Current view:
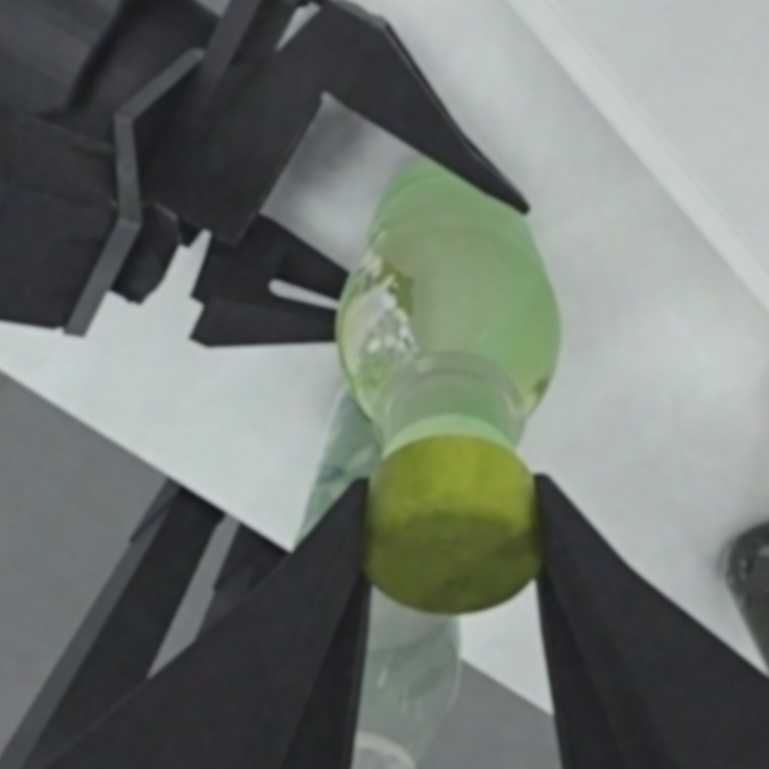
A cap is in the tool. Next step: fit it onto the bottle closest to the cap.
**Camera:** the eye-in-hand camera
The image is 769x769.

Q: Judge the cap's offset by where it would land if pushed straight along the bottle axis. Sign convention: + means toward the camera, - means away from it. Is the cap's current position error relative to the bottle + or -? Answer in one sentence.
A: The error is -.
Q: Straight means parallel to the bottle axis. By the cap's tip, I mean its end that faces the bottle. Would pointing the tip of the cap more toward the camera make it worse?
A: Yes
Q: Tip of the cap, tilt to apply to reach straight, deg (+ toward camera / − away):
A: -6°
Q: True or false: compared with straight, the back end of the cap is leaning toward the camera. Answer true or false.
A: false
